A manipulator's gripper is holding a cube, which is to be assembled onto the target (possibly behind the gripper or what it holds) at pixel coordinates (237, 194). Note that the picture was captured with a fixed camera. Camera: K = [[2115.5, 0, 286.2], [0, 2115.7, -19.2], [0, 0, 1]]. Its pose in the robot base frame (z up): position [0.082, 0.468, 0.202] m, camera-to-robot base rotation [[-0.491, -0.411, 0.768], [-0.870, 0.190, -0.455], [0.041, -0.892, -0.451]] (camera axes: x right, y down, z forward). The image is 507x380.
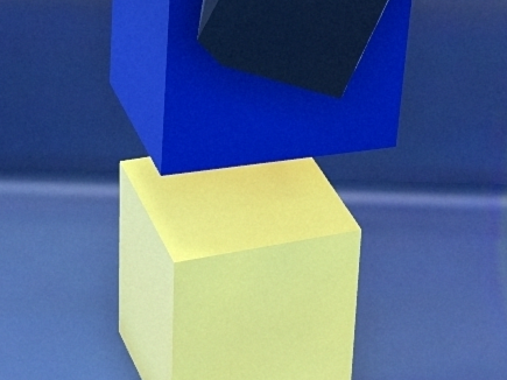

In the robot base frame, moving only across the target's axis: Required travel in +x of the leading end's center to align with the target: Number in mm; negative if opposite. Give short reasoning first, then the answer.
Move right ≈ -1.4 mm, along [-0.49, -0.87, 0.00]
Move away from the camera ≈ -5.7 mm, along [0.87, -0.49, 0.00]
x: -1.4 × -0.49 + -5.7 × 0.87 = -4.3 mm
Final answer: -4.3

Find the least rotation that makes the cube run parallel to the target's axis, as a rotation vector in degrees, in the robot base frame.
[-2, 0, 0]

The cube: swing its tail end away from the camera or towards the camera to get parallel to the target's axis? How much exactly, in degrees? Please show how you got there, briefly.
If it were straight, the cube would be seen about 60° from end-on
It's seen about 60° from end-on
Its tail end leans 60 - 60 = 0°
Final answer: 0°

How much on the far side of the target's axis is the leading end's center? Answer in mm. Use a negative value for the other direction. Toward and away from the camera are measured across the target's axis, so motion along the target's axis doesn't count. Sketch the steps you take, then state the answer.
Leading end at [250, 114], target at [237, 194]
Gap along the axis ≈ 10.4 mm
Pushed straight on, it lands at [247, 174]
Its miss has a component of 20.5 px away from the camera
Scale that way ≈ 3.63 px/mm
Offset = 20.5 / 3.63 = 5.6 mm
Final answer: +5.6

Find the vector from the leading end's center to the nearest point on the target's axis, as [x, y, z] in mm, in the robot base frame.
[-4.2, 4.0, 0.0]

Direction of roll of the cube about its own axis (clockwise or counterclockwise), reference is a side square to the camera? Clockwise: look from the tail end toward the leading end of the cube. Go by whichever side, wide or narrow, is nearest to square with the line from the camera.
Counterclockwise

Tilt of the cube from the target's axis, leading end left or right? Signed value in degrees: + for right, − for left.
-2

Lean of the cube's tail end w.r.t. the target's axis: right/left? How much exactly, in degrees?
2° right

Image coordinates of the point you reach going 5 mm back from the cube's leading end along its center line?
[252, 84]

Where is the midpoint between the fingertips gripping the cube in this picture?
[229, 19]

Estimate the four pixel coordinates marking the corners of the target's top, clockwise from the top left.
[117, 160], [295, 133], [363, 229], [173, 261]

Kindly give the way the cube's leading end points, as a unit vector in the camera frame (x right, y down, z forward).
[-0.07, 0.89, 0.44]

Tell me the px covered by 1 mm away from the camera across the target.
3.7

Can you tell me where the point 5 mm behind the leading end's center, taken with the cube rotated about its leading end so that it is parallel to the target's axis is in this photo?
[251, 84]

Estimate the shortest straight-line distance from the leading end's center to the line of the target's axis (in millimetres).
5.8
